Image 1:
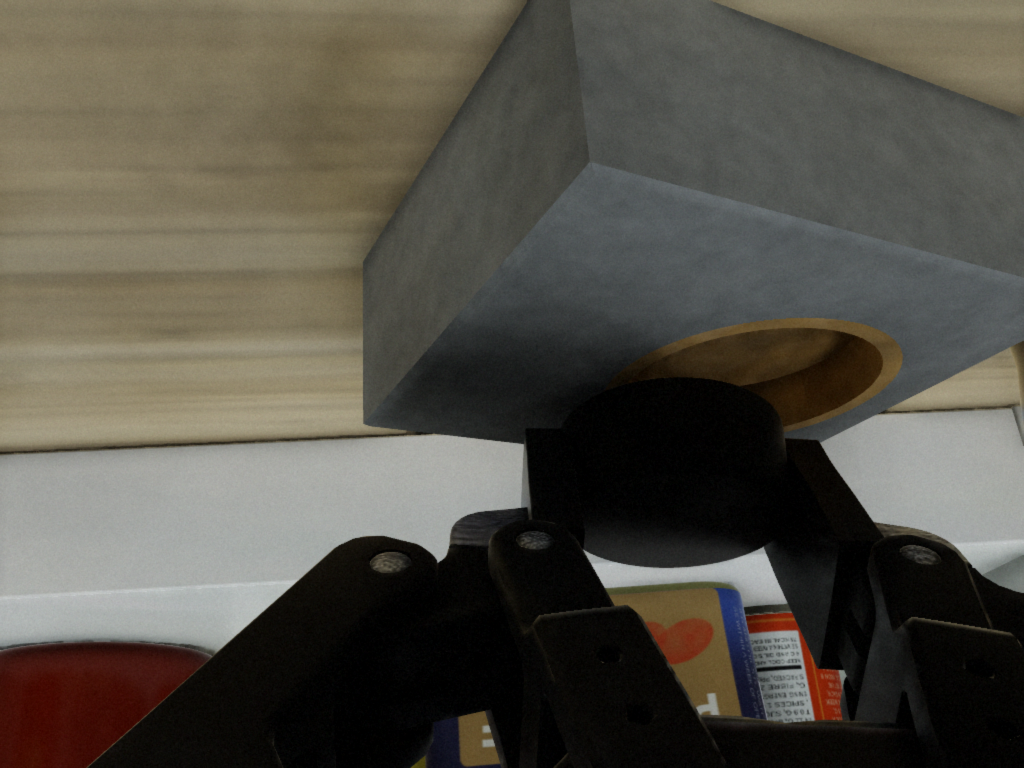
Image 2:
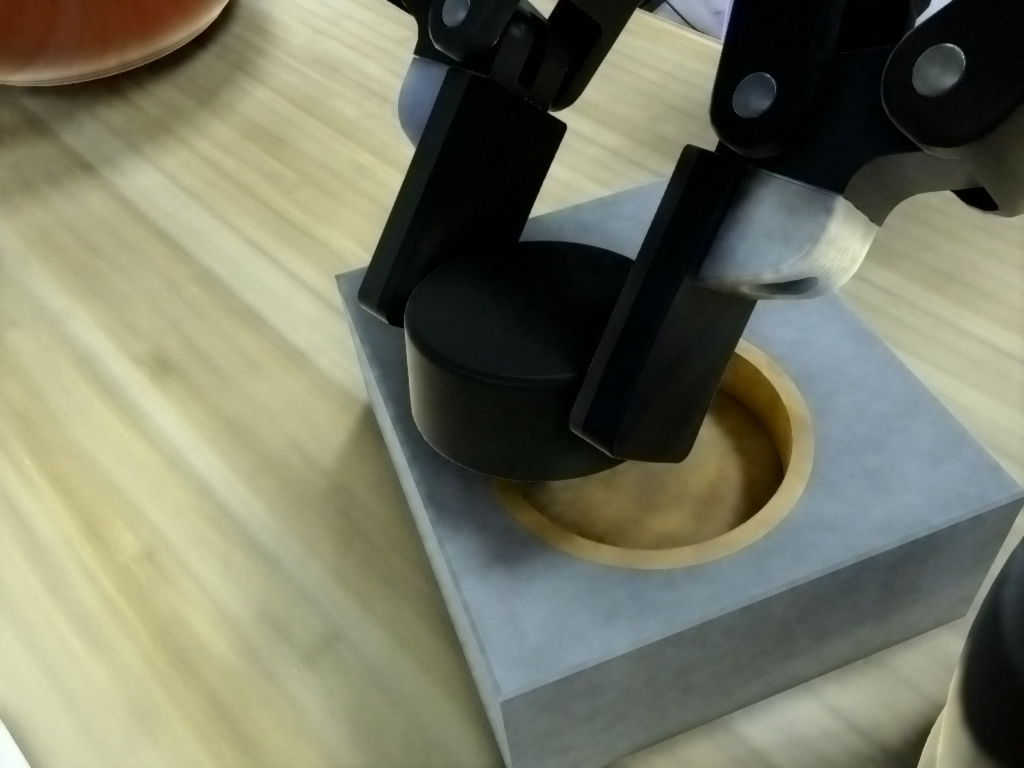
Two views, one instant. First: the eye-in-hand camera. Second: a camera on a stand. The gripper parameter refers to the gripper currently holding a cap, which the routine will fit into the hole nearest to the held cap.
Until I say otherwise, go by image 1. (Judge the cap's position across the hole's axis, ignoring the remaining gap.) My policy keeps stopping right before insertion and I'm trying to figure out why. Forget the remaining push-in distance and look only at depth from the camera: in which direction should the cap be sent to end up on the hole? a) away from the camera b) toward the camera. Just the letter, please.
b
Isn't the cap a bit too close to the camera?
No
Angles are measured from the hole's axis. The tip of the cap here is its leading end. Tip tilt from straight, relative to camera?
10° away from the camera.
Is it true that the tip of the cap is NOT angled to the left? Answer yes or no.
yes
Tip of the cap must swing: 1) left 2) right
1
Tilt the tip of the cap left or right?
Left
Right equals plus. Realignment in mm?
14.7 mm
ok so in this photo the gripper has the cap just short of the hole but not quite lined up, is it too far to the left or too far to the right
too far to the left
